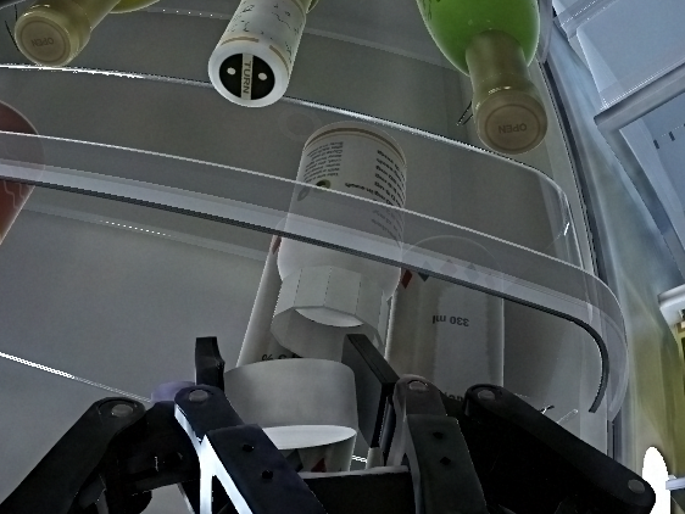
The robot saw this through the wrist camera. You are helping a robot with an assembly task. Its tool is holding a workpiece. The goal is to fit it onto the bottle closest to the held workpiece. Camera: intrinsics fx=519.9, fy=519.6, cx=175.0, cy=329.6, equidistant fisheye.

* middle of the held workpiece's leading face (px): [284, 380]
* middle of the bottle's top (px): [325, 338]
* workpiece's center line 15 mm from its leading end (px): [287, 427]
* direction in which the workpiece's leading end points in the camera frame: [0.00, -0.93, 0.37]
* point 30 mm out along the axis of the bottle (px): [306, 423]
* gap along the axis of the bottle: 18 mm
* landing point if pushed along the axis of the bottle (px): [296, 331]
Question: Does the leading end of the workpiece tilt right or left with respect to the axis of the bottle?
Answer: left
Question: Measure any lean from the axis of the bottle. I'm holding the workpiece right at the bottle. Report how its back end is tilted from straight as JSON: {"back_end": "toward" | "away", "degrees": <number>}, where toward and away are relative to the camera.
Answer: {"back_end": "away", "degrees": 6.5}
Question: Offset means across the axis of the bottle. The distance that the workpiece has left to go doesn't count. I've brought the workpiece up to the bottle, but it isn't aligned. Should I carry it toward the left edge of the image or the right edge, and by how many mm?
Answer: The right edge, 10 mm
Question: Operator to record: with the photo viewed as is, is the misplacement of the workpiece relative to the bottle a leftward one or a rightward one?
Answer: Leftward
